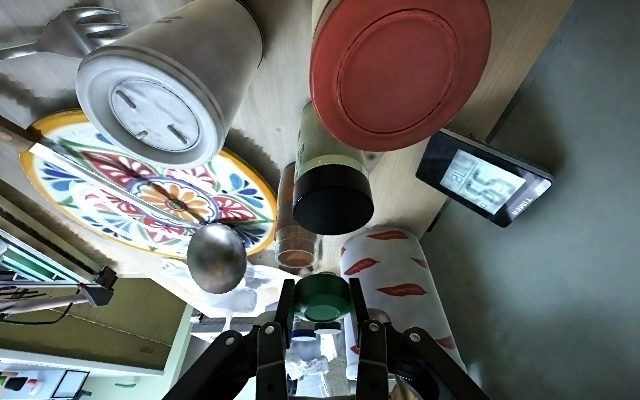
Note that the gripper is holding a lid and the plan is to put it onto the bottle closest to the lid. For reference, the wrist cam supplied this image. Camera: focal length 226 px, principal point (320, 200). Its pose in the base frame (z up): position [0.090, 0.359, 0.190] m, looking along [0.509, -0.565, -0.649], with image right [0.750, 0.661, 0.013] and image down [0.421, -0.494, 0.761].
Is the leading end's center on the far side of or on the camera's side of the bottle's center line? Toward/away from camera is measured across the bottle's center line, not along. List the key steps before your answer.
Leading end at (321, 289), bottle at (296, 259)
Gap along the axis ≈ 28.4 mm
Pushed straight on, it lands at (321, 253)
Its miss has a component of 5.9 px towards the camera
Scale that way ≈ 0.56 px/mm
Offset = 5.9 / 0.56 = 10.5 mm
Final answer: Camera's side
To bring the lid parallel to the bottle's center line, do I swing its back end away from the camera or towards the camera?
Away
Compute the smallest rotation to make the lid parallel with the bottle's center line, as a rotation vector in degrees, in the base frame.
[9, 8, 0]
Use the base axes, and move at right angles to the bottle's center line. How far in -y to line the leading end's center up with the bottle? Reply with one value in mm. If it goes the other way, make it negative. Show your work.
Move right ≈ -20.2 mm, along [0.78, 0.62, 0.00]
Move away from the camera ≈ 10.5 mm, along [0.62, -0.78, 0.00]
y: -20.2 × 0.62 + 10.5 × -0.78 = -20.7 mm
Final answer: 20.7
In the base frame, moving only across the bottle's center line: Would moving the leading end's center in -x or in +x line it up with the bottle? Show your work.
Move right ≈ -20.2 mm, along [0.78, 0.62, 0.00]
Move away from the camera ≈ 10.5 mm, along [0.62, -0.78, 0.00]
x: -20.2 × 0.78 + 10.5 × 0.62 = -9.2 mm
Final answer: -x
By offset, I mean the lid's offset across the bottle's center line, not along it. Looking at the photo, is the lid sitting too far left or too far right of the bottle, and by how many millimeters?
Too far right, 20.2 mm
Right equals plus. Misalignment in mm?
20.2 mm
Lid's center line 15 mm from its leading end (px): (322, 310)
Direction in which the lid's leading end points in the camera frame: [-0.02, -0.61, 0.79]
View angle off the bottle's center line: 64°
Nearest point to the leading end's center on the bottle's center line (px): (294, 294)
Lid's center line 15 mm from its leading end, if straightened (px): (322, 312)
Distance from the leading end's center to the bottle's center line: 22.8 mm
